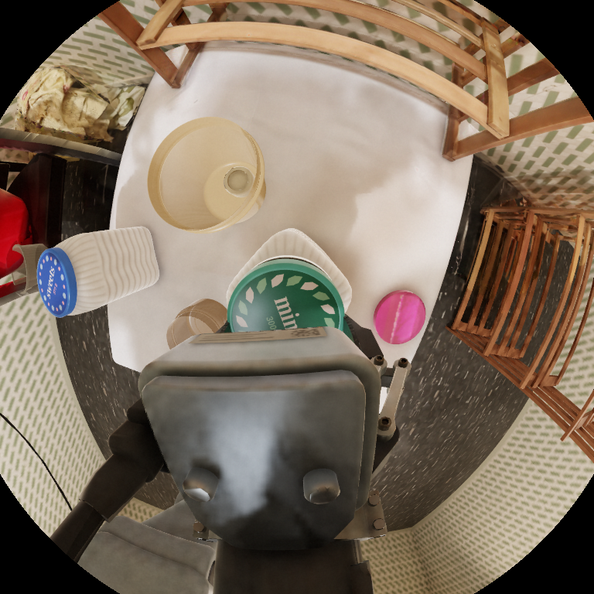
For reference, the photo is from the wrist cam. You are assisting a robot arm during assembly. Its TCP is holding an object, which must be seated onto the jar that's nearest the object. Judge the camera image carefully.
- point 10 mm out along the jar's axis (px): (286, 315)
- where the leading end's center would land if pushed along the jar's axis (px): (286, 312)
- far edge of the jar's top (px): (281, 357)
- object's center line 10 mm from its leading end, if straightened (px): (285, 319)
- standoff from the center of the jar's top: 5.7 mm
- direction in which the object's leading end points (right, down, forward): [-0.01, -0.36, 0.93]
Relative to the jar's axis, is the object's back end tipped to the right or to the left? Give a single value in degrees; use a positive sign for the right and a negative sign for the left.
1
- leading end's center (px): (286, 315)
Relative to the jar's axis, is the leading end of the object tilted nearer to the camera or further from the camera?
nearer
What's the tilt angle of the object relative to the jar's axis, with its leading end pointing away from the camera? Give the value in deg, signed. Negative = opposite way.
-5
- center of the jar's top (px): (286, 311)
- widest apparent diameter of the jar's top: 106 px
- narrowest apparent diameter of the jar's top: 100 px
